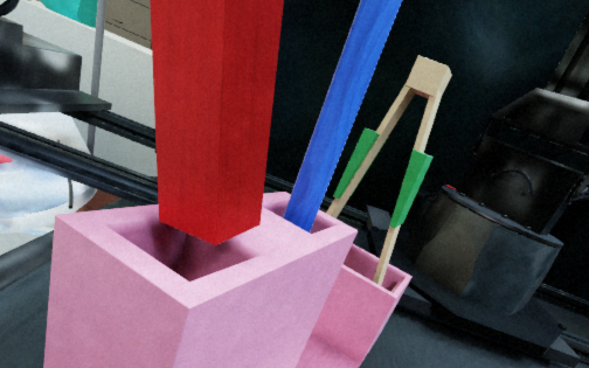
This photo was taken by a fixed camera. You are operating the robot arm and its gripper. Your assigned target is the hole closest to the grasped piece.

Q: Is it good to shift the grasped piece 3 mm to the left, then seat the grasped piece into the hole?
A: No. Swing the grasped piece's rear end 11° to the right, pivoting on its lower end. Then make that move, and guide it straight in.
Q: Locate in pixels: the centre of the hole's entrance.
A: (190, 240)
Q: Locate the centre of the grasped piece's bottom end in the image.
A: (212, 223)
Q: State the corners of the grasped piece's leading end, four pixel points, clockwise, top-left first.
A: (158, 221), (209, 205), (260, 225), (215, 246)
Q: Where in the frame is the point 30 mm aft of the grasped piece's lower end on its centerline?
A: (217, 69)
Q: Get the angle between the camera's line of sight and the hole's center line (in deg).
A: 63°
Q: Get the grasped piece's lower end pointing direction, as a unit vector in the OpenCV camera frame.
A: [-0.19, 0.86, 0.47]
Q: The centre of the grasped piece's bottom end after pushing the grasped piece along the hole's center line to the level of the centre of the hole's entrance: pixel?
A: (207, 242)
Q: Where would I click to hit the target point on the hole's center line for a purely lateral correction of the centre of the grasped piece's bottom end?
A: (195, 221)
